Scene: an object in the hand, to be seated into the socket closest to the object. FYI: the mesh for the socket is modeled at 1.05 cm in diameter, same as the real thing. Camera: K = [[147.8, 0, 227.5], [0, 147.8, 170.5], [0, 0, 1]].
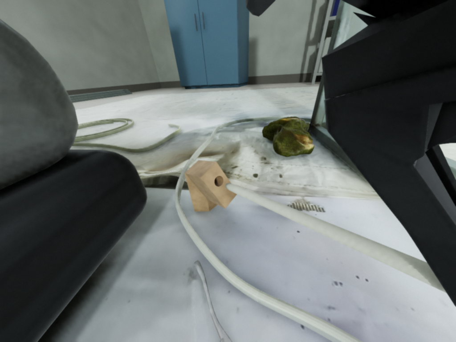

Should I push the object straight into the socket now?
Not yet. Tilt the object's tail end 5° up in the image, pivoting on its leading end. Move the object 1.7 mm up in the image and 9.7 mm toward the camera. Then slide it straight in.
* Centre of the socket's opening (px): (219, 181)
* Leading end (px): (226, 185)
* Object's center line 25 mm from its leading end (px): (243, 192)
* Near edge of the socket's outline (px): (214, 179)
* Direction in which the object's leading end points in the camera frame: [-0.61, -0.19, 0.77]
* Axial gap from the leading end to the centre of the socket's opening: 0.9 mm
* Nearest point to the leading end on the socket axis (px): (219, 181)
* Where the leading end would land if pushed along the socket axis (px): (226, 185)
